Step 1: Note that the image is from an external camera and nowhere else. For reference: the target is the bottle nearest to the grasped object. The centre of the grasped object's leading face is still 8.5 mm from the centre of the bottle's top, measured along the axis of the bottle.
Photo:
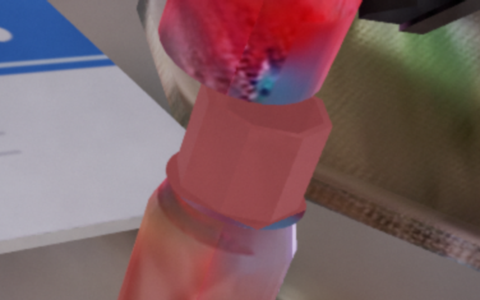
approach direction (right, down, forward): [-0.22, 0.78, 0.58]
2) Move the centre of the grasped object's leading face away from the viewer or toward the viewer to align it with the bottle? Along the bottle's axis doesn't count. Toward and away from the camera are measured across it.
away
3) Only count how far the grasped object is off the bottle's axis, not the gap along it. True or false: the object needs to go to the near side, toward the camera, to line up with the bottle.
False
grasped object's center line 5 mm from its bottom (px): (251, 27)
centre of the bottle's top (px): (267, 101)
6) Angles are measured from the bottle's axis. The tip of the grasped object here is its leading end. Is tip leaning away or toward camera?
away
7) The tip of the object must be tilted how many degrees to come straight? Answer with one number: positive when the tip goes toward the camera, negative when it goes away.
+6.9°
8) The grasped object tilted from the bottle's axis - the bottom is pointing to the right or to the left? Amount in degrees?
left, 2.9°
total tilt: 7.5°
